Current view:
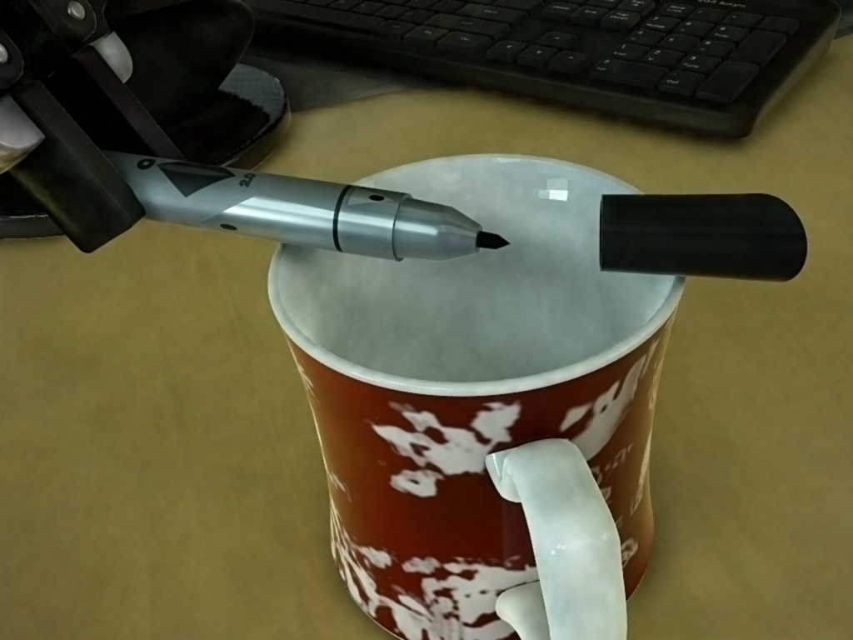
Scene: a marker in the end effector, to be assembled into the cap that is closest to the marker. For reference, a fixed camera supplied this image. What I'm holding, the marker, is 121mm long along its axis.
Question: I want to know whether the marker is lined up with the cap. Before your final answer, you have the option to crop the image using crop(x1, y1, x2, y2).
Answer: crop(400, 90, 670, 360)
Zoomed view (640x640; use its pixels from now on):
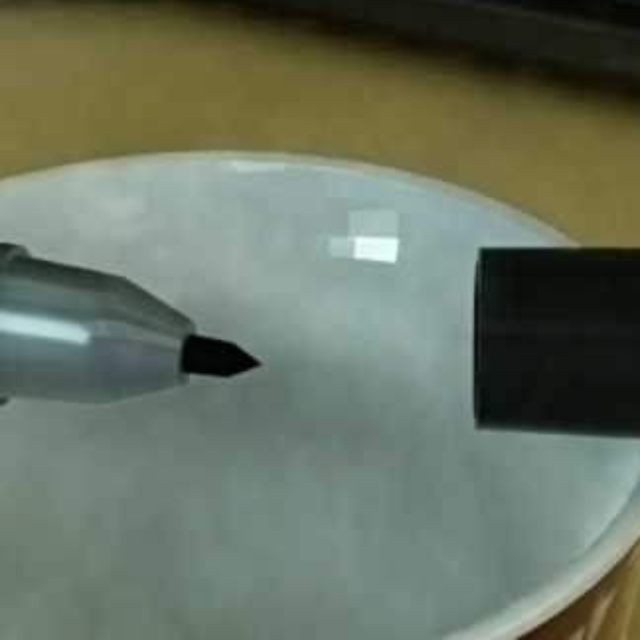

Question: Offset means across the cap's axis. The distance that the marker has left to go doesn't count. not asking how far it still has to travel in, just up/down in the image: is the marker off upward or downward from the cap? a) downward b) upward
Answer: a

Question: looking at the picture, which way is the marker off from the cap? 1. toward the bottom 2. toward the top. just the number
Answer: 1

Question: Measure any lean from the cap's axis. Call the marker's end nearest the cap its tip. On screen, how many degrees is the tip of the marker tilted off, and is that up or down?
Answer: 8°, down

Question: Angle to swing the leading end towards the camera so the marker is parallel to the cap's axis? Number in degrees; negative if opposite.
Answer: -6

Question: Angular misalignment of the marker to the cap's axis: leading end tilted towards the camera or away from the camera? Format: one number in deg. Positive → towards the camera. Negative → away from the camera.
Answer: +6

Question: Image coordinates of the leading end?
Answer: (262, 364)

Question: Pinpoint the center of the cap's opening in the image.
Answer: (477, 340)

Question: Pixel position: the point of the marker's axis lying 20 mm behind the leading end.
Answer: (51, 332)

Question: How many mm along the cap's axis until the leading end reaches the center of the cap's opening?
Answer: 19 mm

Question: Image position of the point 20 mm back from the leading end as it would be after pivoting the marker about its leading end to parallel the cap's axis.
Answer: (42, 364)

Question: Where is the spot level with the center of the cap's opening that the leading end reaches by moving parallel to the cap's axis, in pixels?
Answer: (476, 365)
